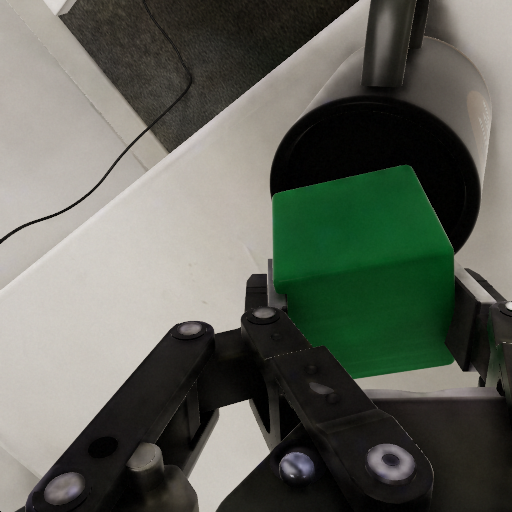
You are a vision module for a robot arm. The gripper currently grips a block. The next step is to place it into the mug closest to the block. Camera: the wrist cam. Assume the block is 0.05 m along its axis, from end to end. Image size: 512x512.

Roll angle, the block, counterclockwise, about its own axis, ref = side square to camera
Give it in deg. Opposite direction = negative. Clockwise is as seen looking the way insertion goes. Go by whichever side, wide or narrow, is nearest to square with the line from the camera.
-3
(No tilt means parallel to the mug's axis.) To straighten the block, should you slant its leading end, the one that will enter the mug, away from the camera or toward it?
toward
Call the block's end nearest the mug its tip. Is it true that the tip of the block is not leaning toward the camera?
Yes
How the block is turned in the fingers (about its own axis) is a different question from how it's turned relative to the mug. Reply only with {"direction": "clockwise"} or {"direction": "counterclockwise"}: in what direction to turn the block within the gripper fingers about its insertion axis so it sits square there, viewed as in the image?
{"direction": "clockwise"}
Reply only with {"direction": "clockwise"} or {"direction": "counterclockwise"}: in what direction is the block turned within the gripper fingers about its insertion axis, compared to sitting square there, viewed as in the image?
{"direction": "counterclockwise"}
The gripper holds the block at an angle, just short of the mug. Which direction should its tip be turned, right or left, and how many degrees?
Right, 21 degrees
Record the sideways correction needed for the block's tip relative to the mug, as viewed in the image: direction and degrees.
Right, 21°
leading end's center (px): (348, 232)
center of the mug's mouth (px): (364, 203)
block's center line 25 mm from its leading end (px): (358, 274)
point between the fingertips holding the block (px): (355, 278)
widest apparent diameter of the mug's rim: 191 px
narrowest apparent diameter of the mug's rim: 163 px
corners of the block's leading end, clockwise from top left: (270, 192), (410, 161), (418, 268), (298, 290)
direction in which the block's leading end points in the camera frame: [0.02, -0.62, 0.79]
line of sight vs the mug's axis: 32°
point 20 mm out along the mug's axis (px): (353, 229)
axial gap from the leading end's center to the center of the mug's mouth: 2.18 cm
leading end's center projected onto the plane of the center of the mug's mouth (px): (361, 204)
